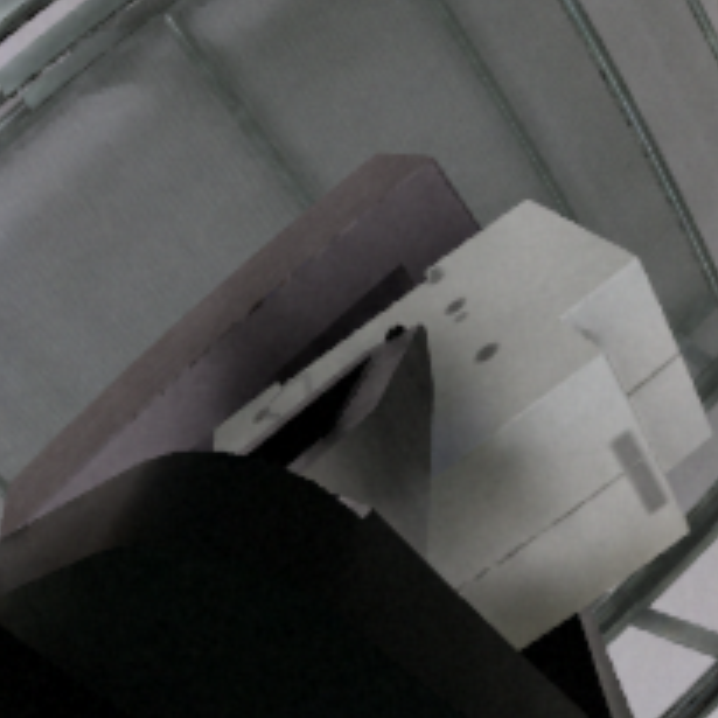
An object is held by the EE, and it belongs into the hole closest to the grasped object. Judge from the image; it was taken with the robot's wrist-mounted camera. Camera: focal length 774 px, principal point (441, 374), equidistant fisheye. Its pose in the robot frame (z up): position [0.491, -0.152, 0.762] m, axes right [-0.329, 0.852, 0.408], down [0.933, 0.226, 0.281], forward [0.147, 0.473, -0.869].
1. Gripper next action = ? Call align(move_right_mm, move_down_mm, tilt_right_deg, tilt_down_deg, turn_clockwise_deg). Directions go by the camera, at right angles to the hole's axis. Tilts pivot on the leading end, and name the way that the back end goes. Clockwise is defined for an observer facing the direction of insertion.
align(-17.1, 17.6, 11, -8, 0)
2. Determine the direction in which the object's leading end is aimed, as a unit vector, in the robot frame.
[-0.21, 0.13, -0.97]
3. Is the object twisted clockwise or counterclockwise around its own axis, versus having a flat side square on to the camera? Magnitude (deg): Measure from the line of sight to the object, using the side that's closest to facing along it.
Counterclockwise, 15 degrees
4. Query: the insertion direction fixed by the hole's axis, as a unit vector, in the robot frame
[0.00, 0.00, -1.00]
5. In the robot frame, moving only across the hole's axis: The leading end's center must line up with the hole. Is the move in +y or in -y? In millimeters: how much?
-y, 10 mm
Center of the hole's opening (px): (310, 467)
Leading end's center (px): (413, 384)
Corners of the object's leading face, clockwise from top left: (206, 432), (525, 199), (610, 338), (319, 541)
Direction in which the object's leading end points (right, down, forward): [-0.22, -0.44, 0.87]
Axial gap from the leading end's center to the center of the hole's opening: 11 mm
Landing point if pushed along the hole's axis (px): (392, 367)
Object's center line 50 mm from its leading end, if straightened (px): (566, 502)
